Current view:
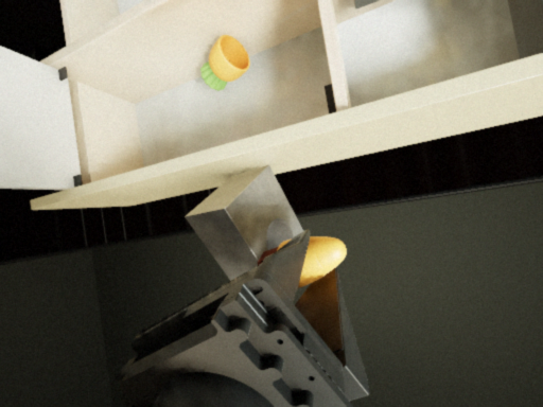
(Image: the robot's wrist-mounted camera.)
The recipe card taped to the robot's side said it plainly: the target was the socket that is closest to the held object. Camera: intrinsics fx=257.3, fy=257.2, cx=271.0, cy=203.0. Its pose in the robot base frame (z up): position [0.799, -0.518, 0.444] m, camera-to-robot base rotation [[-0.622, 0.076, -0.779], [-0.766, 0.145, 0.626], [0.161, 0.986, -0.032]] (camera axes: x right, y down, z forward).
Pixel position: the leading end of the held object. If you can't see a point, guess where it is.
(270, 270)

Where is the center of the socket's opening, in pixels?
(280, 240)

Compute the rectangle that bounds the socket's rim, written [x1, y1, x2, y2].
[266, 218, 293, 262]

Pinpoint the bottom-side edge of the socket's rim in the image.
(281, 262)

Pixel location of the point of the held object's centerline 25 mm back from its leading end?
(293, 262)

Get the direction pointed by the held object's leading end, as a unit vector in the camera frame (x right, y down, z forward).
[-0.69, 0.38, 0.61]

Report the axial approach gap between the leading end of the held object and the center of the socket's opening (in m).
0.0031

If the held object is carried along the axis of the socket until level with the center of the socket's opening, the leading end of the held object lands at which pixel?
(268, 269)

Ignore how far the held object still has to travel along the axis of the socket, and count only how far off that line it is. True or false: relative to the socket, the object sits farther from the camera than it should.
False

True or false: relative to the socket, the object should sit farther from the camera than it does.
True

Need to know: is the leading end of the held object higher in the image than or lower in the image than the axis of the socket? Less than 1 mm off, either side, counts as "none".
Lower

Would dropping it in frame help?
No

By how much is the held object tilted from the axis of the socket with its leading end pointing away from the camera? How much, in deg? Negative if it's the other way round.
4

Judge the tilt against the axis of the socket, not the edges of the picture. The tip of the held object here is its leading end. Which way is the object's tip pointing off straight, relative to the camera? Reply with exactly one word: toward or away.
away

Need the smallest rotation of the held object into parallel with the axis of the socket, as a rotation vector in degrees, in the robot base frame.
[-14, 0, -1]

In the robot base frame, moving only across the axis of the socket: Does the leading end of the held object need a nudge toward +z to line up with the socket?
No

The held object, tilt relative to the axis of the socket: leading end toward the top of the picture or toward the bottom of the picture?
Down

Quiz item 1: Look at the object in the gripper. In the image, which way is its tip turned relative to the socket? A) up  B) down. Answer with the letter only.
B

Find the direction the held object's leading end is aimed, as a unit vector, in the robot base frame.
[-0.02, 0.97, 0.24]

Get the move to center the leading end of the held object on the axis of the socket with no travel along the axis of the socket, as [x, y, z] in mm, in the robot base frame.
[-23.4, 0.0, -20.6]
